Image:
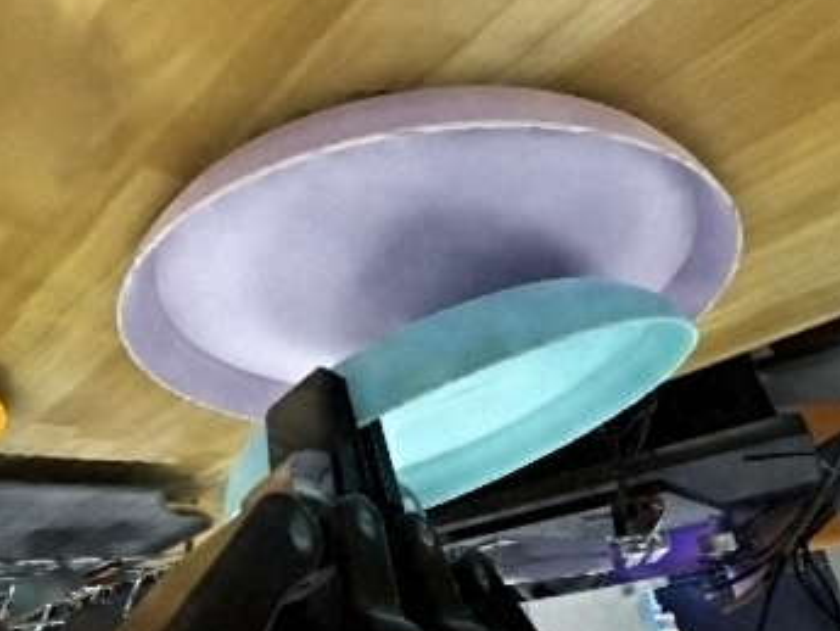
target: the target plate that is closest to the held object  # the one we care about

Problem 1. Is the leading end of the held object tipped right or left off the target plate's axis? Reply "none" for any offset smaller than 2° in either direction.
left

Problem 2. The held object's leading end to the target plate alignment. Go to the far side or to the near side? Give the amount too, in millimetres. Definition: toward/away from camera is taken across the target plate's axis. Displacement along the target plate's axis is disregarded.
Hard to tell from this view: somewhere between 3.0 mm to the near side and 8.0 mm to the far side. I'd look again from closer, or from another side.

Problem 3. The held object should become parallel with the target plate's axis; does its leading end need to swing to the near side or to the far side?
far side

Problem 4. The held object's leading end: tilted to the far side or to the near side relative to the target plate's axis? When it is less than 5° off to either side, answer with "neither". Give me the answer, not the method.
neither

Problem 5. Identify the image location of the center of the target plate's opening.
(447, 338)

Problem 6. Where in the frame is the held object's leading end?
(456, 394)

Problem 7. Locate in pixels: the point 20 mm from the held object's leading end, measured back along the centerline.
(476, 441)

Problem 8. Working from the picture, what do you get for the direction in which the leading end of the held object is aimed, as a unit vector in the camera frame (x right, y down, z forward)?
[-0.38, -0.80, 0.46]

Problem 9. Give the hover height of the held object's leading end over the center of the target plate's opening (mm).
25.3 mm

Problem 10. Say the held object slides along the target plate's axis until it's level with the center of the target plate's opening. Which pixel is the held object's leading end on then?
(448, 338)
